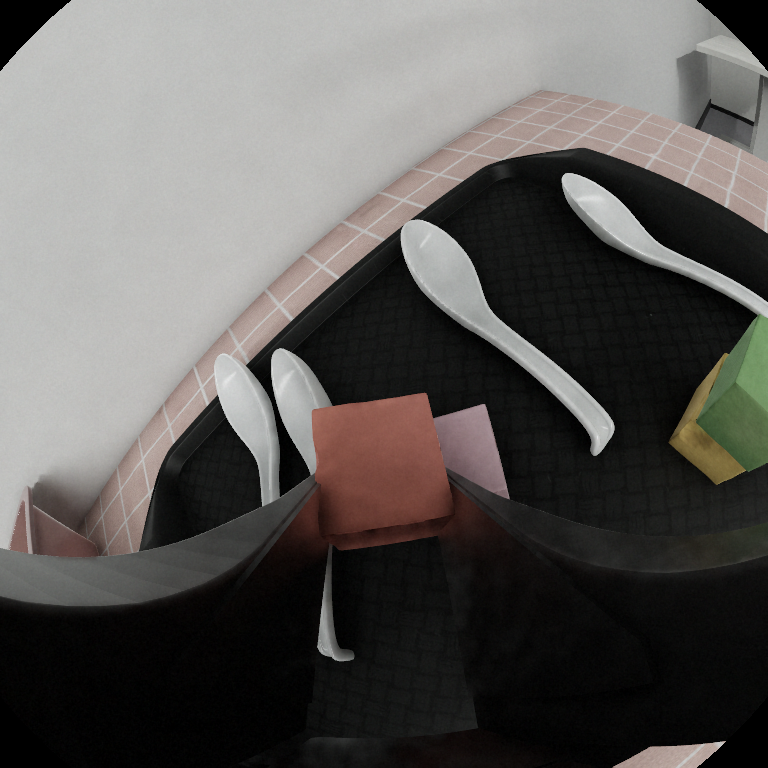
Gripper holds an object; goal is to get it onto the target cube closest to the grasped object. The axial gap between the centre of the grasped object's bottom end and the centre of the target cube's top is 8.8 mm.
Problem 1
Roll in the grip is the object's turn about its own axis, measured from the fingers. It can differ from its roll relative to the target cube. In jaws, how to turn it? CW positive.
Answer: +7°
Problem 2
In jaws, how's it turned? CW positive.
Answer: -7°
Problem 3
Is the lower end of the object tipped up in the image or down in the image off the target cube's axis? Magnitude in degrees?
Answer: Down, 5°
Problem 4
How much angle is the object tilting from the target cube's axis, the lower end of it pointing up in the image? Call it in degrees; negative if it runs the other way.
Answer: -5
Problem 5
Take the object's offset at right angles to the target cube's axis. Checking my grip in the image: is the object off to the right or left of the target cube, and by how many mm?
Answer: Left, 22 mm
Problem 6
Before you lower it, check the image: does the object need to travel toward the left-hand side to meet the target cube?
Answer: No
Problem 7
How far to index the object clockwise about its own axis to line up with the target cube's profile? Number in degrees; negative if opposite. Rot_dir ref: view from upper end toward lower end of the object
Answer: 2
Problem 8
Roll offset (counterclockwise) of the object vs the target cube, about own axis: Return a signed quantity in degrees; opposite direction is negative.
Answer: 2
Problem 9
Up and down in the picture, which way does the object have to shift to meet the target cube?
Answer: Up
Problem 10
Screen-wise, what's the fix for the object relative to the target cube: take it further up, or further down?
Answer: Take it further up on the screen.
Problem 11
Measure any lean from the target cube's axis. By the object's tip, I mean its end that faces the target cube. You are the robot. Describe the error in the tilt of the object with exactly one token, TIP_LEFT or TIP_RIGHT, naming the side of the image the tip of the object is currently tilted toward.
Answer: TIP_LEFT
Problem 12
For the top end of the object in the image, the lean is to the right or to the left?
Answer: right
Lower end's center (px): (381, 492)
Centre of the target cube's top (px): (449, 456)
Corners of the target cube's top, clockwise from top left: (397, 426), (484, 401), (507, 490), (410, 513)
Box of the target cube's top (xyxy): [397, 401, 507, 513]
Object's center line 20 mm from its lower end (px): (379, 473)
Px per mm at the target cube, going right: 2.8
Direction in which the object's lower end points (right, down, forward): [0.03, 0.56, 0.83]
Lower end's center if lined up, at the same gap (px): (443, 450)
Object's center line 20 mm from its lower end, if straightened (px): (355, 480)
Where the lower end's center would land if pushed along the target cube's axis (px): (391, 496)
